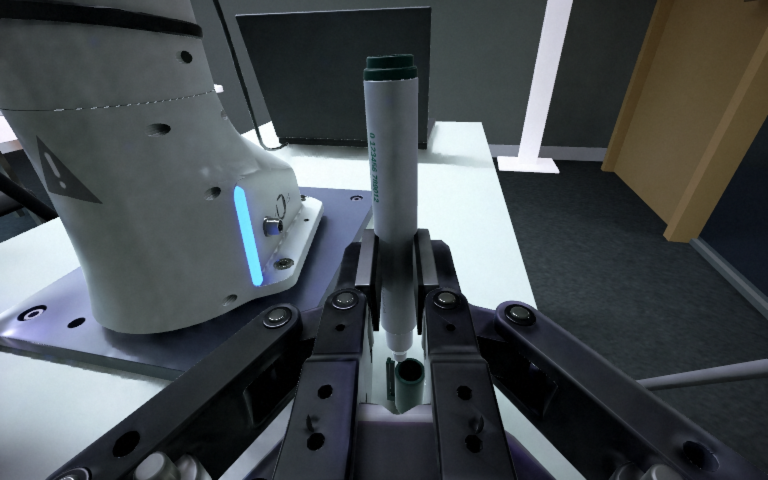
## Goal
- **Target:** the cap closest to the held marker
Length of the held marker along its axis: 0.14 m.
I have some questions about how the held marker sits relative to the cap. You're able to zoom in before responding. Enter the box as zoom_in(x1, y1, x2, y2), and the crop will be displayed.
zoom_in(340, 320, 450, 430)
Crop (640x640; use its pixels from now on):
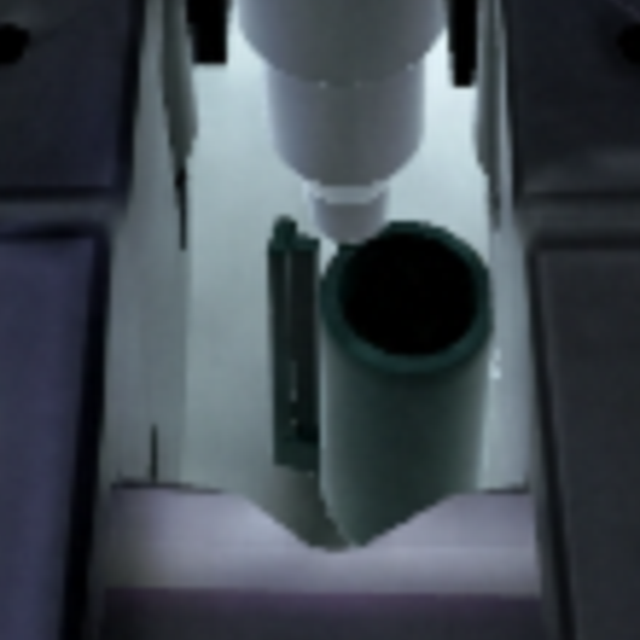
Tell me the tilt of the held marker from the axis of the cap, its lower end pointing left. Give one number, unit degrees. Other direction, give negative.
-1
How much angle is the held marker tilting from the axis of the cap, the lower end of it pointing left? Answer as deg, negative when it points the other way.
-1
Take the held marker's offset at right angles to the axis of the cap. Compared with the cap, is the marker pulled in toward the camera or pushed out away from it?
Pulled in
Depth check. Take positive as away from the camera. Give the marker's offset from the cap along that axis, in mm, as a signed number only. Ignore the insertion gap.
-6.5
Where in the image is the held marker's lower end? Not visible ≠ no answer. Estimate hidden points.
(349, 241)
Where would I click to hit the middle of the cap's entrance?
(408, 293)
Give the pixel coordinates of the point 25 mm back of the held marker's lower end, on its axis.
(343, 46)
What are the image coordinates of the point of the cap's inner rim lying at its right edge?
(480, 295)
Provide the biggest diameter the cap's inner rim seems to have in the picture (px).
142 px
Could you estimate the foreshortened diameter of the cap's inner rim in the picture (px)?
124 px
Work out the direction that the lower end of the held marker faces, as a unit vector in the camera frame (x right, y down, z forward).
[0.05, 0.85, 0.52]
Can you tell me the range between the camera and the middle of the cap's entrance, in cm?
19.6 cm
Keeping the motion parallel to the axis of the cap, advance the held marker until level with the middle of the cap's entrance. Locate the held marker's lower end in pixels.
(351, 352)
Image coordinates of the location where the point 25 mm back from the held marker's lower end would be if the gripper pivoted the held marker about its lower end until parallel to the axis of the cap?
(347, 48)
